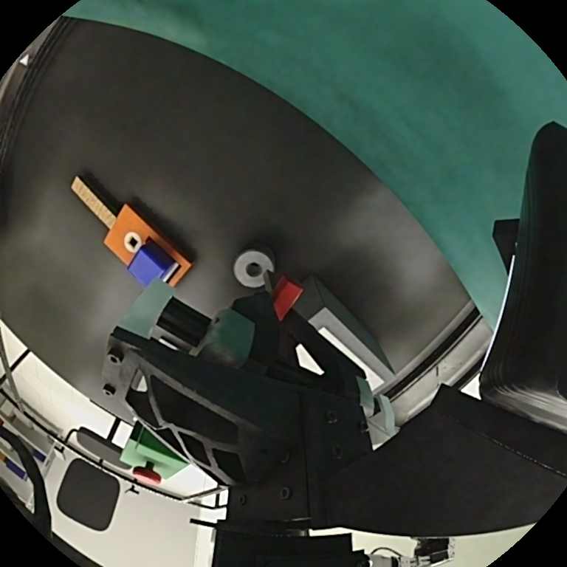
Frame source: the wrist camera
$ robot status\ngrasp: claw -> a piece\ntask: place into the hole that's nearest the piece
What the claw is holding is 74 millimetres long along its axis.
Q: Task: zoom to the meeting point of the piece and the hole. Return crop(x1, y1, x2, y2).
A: crop(220, 220, 320, 320)
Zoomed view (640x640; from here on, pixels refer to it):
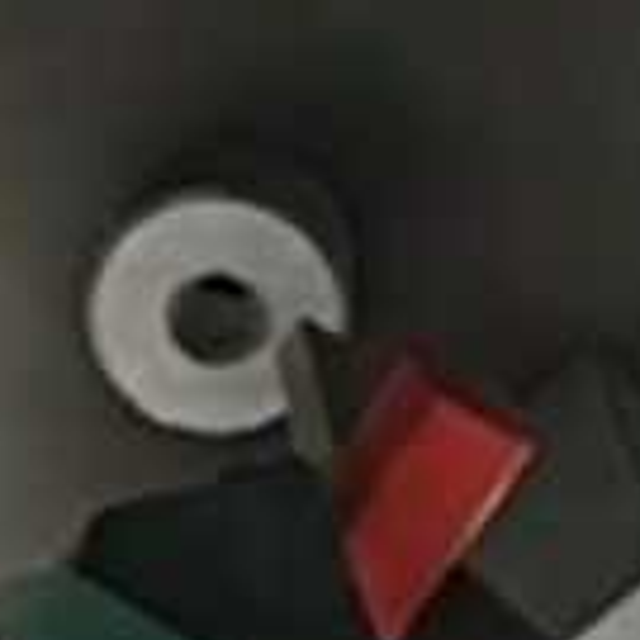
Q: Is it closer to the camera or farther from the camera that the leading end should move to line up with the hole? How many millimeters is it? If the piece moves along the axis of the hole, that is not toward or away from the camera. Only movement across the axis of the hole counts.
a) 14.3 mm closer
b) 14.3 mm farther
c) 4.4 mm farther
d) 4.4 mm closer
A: c
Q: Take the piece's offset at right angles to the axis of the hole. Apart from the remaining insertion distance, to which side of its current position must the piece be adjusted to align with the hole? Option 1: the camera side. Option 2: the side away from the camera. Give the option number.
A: 2
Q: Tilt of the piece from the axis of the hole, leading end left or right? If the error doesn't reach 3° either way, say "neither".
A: Left
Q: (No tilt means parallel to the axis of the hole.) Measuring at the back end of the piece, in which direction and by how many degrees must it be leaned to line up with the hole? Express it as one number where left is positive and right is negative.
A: +5.9°
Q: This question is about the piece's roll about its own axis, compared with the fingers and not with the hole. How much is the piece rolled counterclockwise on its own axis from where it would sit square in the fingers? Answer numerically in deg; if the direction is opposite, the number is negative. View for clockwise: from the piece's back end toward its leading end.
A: +4.4
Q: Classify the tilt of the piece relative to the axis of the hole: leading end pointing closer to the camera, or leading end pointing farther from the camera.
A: Farther
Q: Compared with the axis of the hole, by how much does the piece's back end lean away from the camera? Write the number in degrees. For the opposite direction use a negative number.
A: -2.9
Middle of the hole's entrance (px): (217, 318)
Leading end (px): (309, 347)
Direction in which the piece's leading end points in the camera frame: [-0.15, -0.38, 0.91]
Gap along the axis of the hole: 18.5 mm
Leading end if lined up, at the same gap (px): (209, 363)
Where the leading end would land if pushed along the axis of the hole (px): (310, 303)
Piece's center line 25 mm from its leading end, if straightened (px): (306, 417)
